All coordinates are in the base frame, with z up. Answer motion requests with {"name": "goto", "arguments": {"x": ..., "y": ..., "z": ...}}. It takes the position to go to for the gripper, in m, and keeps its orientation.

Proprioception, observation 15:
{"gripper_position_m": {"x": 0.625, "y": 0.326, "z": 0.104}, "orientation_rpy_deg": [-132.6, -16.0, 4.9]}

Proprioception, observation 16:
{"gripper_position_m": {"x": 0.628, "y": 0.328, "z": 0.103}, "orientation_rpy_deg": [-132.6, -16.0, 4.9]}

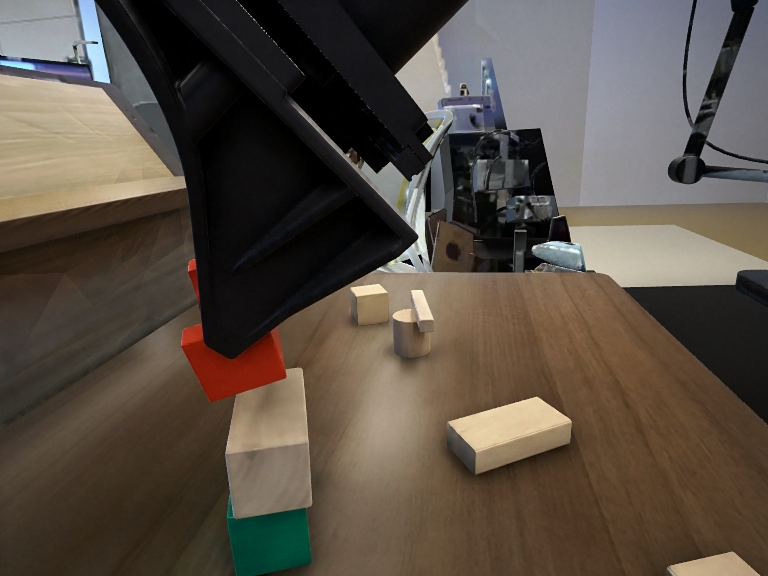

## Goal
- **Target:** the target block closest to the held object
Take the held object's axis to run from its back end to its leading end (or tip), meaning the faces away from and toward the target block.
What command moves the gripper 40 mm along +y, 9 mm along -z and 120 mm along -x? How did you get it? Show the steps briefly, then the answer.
Now at {"x": 0.628, "y": 0.328, "z": 0.103}
Move by {"x": -0.120, "y": 0.040, "z": -0.009}
x: 0.628 - 0.120 = 0.508
y: 0.328 + 0.040 = 0.368
z: 0.103 - 0.009 = 0.094
So: {"name": "goto", "arguments": {"x": 0.508, "y": 0.368, "z": 0.094}}

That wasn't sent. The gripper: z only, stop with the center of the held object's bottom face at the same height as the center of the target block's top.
{"name": "goto", "arguments": {"x": 0.628, "y": 0.328, "z": 0.080}}

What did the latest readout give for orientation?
[-132.6, -16.0, 4.9]
